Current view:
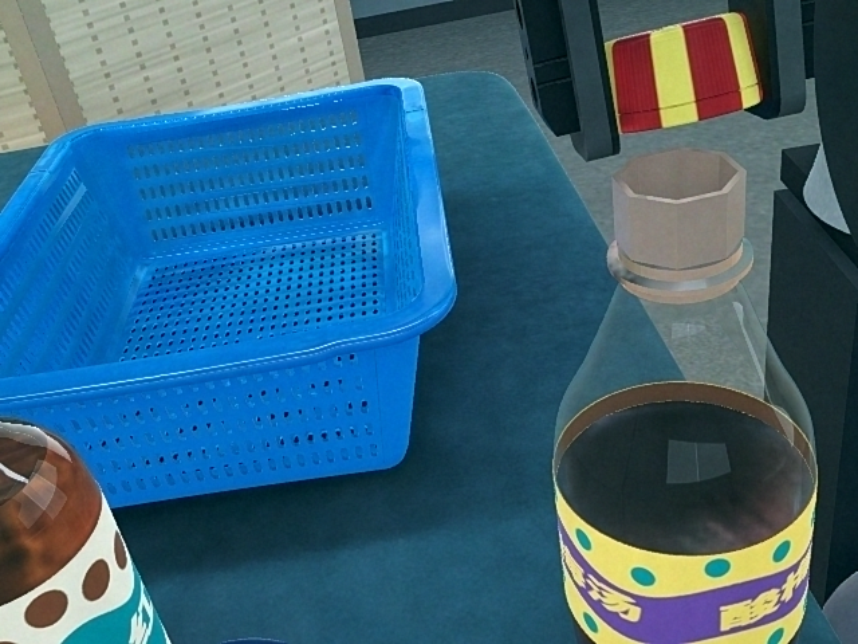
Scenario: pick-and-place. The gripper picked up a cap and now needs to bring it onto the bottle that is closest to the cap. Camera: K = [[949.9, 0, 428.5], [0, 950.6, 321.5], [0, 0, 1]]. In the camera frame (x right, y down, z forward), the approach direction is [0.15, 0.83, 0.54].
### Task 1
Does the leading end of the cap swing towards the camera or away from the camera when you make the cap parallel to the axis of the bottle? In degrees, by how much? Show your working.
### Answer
If it were straight, the cap would be seen about 68° from end-on
It's seen about 84° from end-on
Its rear end leans 84 - 68 = 16° away from the camera, so its leading end points towards the camera
So: away, 16°
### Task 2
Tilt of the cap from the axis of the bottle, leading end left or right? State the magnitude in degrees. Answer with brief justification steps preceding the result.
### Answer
Leading end at (682, 115)
10 mm back along its center line: (675, 67)
If it were straight, that would be at (682, 69)
The difference has a component of 7.5 px left
At about 5.11 px/mm, that's 7.5 / 5.11 = 1.5 mm
Its rear end leans asin(1.5 / 10) = 9° that way, so its leading end points right
So: right, 9°
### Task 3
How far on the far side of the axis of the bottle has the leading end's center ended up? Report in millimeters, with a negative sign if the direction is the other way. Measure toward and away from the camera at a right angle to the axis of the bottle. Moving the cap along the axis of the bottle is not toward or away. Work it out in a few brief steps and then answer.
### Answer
Leading end at (682, 115), bottle at (677, 173)
Gap along the axis ≈ 7.9 mm
Pushed straight on, it lands at (683, 151)
Its miss has a component of 22.2 px away from the camera
Scale that way ≈ 2.07 px/mm
Offset = 22.2 / 2.07 = 10.7 mm
So: 10.7
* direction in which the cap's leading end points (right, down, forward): [0.23, 0.94, 0.25]
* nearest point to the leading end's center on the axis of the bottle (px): (677, 137)
